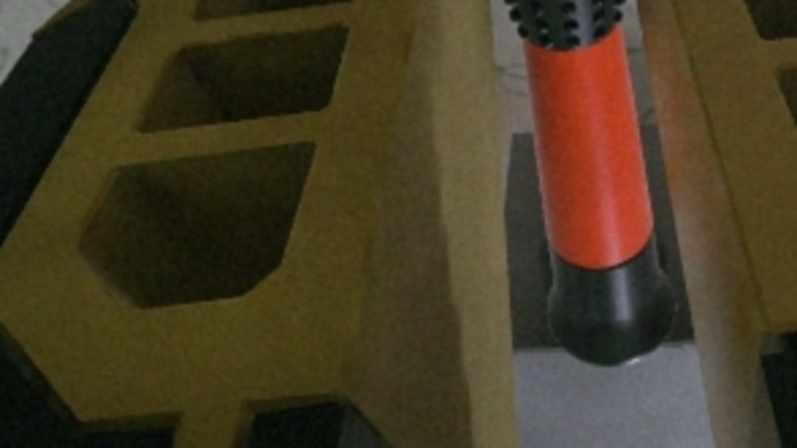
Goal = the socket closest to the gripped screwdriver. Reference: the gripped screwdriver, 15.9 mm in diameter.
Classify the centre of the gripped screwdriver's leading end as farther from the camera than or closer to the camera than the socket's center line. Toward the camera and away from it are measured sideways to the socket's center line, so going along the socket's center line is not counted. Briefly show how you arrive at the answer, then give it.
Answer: Leading end at (612, 315), socket at (601, 258)
Gap along the axis ≈ 0.5 mm
Pushed straight in, it lands at (613, 318)
Its miss has a component of 60.5 px closer to the camera
Scale that way ≈ 6.33 px/mm
Offset = 60.5 / 6.33 = 9.6 mm
Final answer: closer
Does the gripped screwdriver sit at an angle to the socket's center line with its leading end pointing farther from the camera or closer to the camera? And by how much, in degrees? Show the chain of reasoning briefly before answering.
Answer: If it were straight, the gripped screwdriver would be seen about 38° from end-on
It's seen about 35° from end-on
Its back end leans 38 - 35 = 3° closer to the camera, so its leading end points farther from the camera
Final answer: farther, 3°
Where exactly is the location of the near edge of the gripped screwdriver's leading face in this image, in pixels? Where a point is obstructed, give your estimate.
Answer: (621, 372)
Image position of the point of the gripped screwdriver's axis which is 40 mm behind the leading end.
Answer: (577, 78)
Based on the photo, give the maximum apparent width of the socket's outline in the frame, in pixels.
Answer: 131 px
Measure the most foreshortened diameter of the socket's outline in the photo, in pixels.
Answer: 103 px
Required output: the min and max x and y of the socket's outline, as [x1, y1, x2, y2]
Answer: [537, 208, 667, 313]
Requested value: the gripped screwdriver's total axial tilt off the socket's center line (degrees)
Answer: 3°
